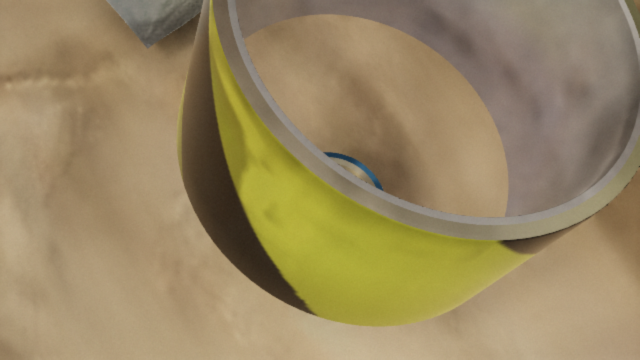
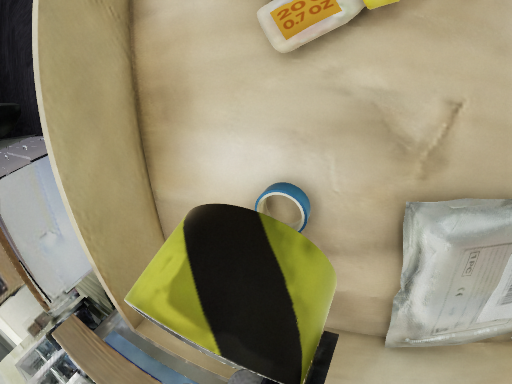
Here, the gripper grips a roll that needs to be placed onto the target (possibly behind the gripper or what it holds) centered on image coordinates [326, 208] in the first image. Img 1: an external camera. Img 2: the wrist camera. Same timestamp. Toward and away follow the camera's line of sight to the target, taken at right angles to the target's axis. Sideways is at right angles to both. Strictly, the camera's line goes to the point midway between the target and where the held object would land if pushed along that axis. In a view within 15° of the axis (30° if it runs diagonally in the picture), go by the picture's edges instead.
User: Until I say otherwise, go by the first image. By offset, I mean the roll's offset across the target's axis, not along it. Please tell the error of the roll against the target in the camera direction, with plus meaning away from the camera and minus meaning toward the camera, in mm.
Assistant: +3.6 mm
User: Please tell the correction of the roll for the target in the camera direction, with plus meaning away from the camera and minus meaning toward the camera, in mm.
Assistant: -3.6 mm
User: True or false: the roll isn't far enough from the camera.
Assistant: False
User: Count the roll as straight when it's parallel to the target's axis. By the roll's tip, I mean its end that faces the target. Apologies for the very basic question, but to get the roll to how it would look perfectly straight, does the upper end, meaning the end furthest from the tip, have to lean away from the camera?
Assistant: No
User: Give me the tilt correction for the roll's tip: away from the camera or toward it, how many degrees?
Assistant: Away from the camera, 7°
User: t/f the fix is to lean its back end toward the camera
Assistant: true
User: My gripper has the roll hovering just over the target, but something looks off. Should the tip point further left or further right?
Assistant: Further right.
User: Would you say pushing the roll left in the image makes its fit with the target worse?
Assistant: No
